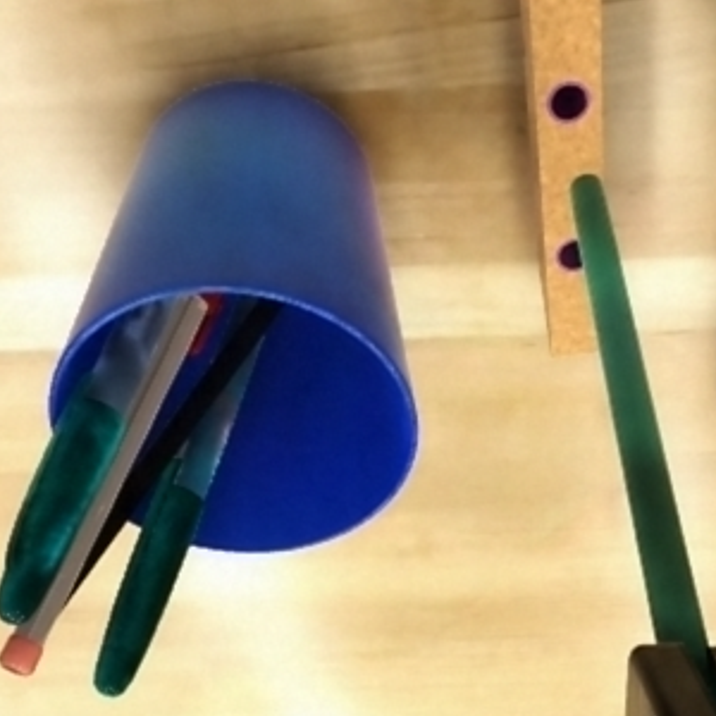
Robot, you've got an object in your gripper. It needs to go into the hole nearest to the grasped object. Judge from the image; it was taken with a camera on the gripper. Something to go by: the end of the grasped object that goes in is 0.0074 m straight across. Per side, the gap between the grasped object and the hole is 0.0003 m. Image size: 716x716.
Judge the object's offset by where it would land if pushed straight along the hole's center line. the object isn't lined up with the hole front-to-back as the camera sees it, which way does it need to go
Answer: forward, toward the camera

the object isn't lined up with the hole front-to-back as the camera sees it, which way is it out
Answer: back, away from the camera

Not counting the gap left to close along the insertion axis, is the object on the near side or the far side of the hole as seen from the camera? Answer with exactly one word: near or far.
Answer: far

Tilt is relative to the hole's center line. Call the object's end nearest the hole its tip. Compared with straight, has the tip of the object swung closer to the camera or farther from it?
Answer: farther

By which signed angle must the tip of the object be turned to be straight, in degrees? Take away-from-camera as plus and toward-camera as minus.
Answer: -3.7°

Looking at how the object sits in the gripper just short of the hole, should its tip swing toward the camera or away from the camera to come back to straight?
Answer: Its tip should swing 3.7° toward the camera.
